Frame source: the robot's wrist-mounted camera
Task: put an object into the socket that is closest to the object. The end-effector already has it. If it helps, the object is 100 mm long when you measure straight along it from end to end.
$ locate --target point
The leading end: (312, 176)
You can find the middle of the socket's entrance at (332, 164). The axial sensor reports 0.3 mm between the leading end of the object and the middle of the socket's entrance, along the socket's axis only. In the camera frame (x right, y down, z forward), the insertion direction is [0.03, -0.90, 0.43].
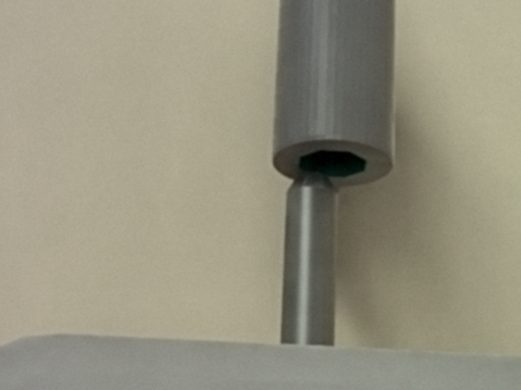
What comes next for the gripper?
Move the object 3 mm right and 4 mm toward the camera. Then push it straight in.
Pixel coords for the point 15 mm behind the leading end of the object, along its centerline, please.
(309, 280)
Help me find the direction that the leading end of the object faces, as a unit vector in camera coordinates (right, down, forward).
[0.03, -0.90, 0.43]
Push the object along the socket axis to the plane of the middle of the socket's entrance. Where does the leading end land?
(312, 174)
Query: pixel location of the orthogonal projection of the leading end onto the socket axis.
(332, 166)
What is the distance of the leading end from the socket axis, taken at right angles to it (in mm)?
5
